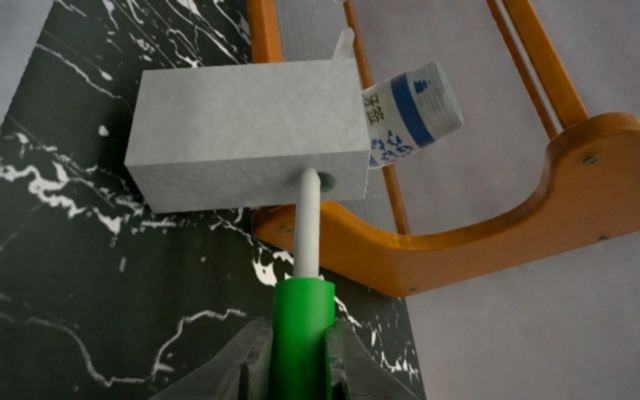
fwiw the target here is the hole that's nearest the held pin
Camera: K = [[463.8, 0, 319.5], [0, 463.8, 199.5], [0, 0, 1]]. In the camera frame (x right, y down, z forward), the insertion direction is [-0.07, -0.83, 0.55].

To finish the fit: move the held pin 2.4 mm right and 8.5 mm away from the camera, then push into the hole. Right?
Not yet. Swing the held pin's tail end 5.4° right and 4.8° toward the camera, pivoting on its leading end. Then make that move, and guide it straight in.
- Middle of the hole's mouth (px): x=316, y=182
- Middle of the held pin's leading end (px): x=309, y=170
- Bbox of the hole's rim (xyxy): [299, 172, 334, 192]
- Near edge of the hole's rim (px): x=315, y=172
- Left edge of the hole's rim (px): x=299, y=184
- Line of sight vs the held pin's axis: 57.6°
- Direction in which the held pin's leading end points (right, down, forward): [0.02, -0.88, 0.48]
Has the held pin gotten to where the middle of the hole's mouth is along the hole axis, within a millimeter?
Yes
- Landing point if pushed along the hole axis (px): x=309, y=169
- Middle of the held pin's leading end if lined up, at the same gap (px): x=316, y=184
